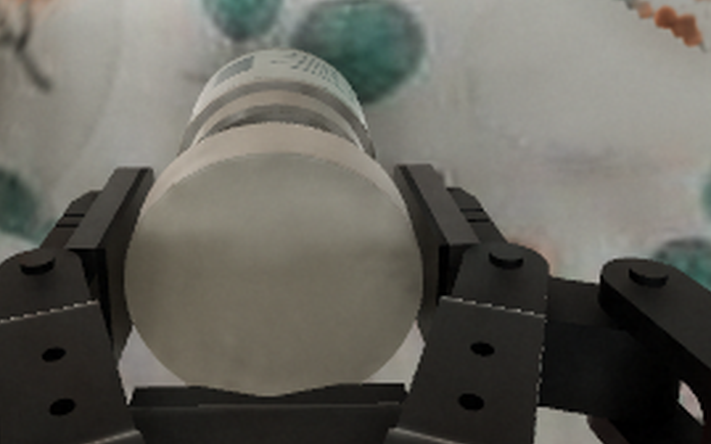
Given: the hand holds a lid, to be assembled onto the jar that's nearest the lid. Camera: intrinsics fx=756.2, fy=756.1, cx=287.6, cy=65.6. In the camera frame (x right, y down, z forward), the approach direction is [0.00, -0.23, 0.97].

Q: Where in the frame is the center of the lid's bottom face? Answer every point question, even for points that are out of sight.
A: (274, 249)

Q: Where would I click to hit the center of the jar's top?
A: (276, 196)

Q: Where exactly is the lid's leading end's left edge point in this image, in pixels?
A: (136, 246)

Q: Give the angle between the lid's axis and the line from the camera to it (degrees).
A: 32 deg

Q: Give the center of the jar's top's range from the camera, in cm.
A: 17.0 cm

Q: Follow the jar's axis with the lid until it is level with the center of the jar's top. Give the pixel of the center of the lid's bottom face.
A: (276, 189)

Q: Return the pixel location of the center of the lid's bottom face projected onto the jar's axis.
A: (274, 258)

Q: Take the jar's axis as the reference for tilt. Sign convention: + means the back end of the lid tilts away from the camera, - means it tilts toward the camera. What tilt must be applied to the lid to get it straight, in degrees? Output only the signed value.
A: -5

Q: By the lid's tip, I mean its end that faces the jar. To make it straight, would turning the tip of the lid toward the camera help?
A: No

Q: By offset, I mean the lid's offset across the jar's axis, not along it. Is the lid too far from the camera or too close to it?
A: Too close to the camera, by 2 mm.
